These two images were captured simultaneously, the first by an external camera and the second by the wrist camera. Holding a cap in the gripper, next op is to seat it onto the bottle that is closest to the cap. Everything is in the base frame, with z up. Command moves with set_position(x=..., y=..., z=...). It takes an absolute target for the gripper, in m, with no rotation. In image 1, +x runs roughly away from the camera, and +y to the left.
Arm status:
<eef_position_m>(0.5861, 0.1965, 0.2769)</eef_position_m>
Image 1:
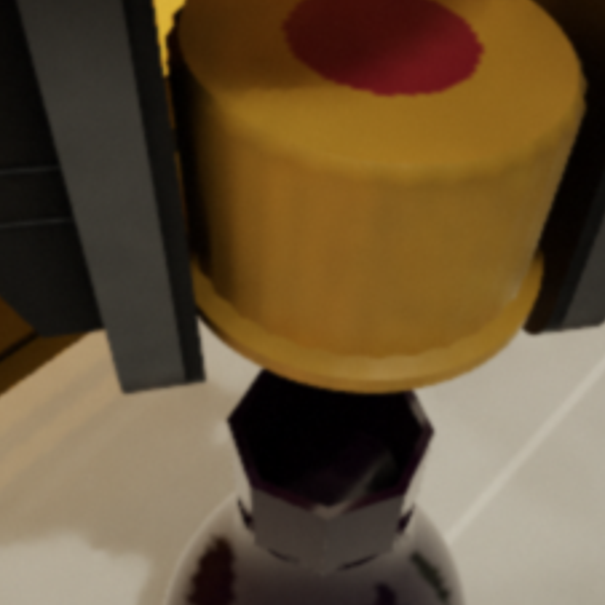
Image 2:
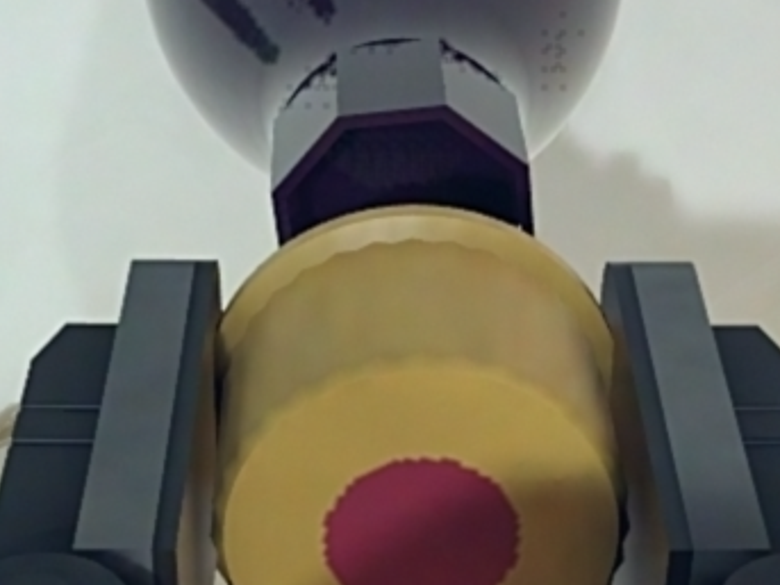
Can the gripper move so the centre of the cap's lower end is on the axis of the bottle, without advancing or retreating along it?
set_position(x=0.5882, y=0.1978, z=0.2769)
